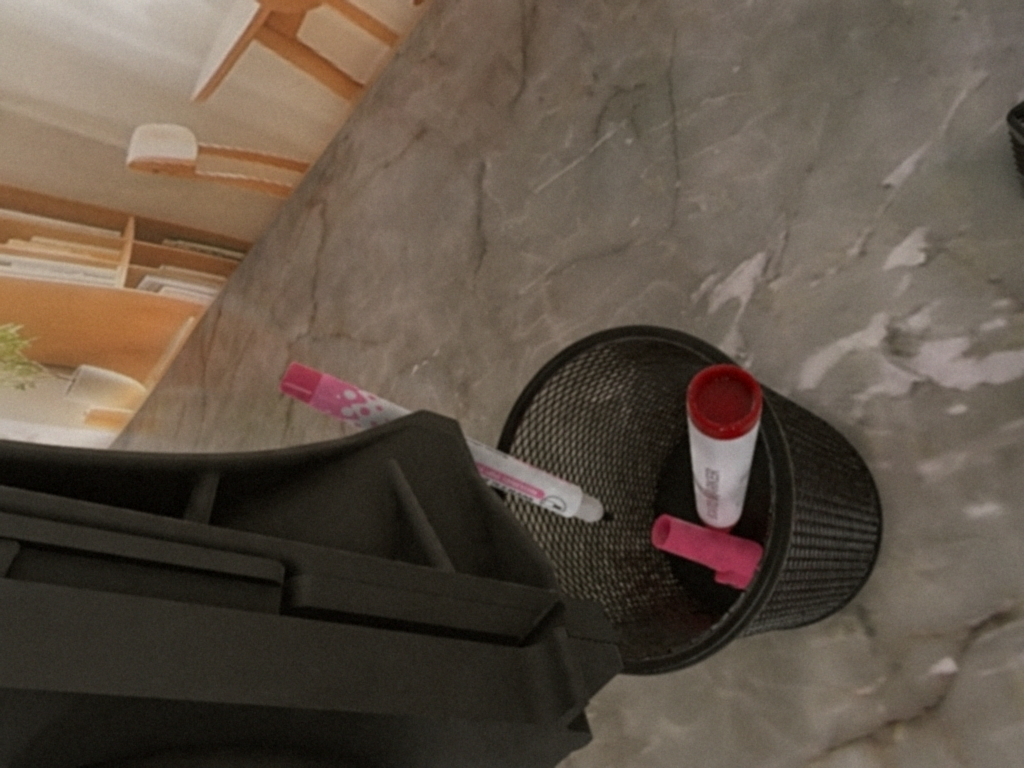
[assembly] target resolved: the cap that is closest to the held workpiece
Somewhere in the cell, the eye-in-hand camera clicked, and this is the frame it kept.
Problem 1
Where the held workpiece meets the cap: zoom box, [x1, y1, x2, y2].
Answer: [480, 430, 690, 640]
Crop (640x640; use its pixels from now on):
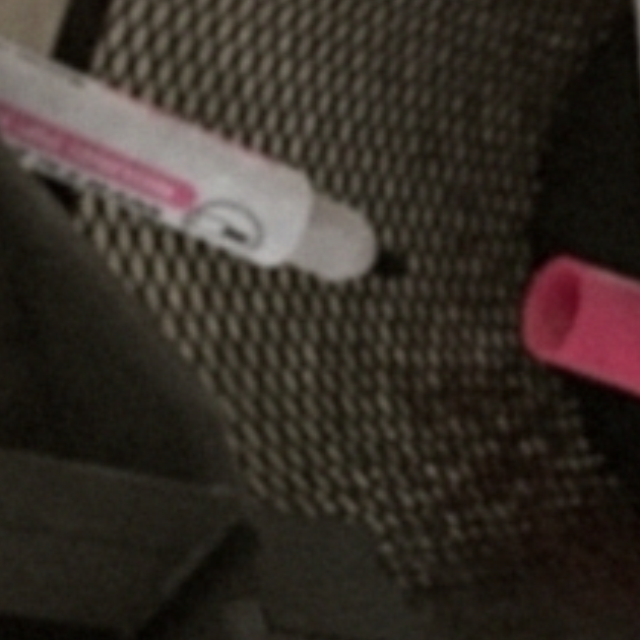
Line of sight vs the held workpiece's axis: 60°
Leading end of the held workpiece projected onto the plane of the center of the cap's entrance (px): [548, 323]
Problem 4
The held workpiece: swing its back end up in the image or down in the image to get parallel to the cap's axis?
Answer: Down
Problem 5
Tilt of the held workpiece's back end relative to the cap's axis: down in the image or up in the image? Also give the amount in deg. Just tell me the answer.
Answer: Up, 4°
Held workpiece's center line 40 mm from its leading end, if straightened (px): [58, 152]
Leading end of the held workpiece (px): [407, 274]
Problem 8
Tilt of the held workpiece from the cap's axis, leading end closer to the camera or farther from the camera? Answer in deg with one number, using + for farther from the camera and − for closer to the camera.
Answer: 1
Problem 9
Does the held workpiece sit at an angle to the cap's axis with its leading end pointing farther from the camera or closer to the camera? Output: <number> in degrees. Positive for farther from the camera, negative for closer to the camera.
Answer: 1
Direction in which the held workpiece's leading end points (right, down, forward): [0.86, 0.42, 0.28]
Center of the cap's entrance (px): [552, 307]
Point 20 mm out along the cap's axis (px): [391, 251]
